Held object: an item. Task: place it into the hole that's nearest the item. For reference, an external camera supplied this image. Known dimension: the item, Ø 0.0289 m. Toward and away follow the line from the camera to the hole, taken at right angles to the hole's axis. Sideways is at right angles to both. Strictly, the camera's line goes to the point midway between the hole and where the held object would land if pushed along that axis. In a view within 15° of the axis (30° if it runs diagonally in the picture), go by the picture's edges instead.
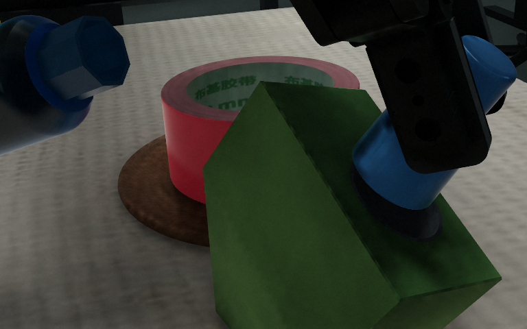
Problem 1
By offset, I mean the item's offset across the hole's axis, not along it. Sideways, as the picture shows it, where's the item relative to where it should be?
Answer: Too far left
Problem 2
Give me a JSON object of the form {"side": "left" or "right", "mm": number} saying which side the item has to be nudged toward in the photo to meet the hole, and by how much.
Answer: {"side": "right", "mm": 5.6}
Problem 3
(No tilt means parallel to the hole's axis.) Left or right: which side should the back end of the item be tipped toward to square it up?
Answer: Right
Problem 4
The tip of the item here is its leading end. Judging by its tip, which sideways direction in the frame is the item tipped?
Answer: Right
